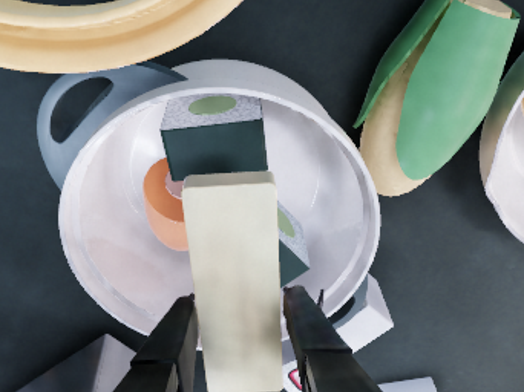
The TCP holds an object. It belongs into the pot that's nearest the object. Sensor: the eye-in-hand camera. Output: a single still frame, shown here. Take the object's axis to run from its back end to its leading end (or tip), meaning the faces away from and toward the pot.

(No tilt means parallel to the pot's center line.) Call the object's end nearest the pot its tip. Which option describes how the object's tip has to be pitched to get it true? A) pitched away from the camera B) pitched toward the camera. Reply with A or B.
B
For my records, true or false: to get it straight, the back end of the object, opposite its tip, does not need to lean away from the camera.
False
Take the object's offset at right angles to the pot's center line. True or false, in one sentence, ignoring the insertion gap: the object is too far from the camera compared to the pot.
False, it is not too far from the camera.
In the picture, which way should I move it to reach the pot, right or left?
left
